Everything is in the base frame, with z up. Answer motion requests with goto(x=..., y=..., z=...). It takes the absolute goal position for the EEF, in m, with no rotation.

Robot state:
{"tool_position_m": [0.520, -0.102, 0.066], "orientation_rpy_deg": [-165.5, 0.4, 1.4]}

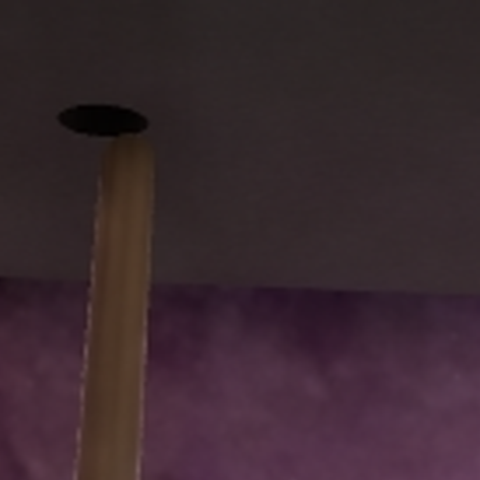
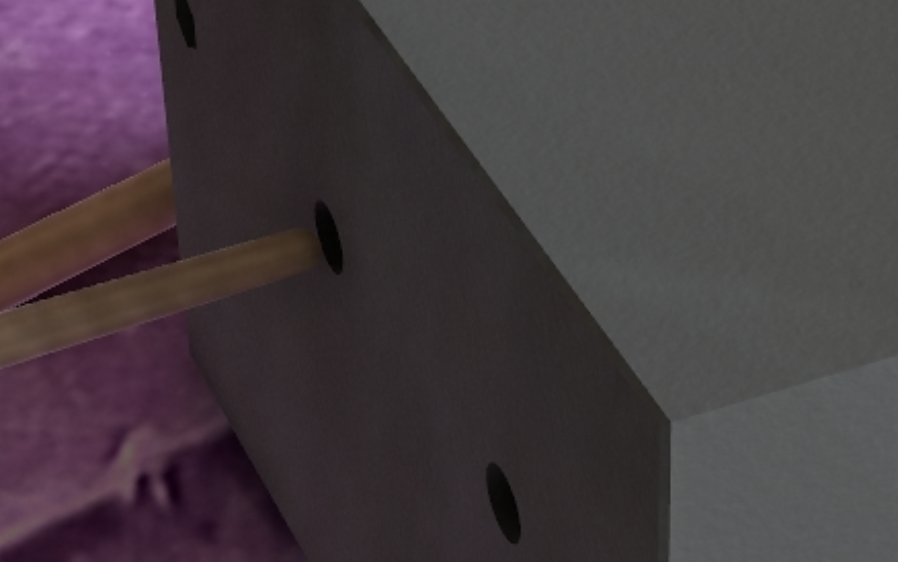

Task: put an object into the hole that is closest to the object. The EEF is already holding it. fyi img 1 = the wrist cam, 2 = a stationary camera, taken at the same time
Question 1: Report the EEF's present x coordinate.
0.520 m
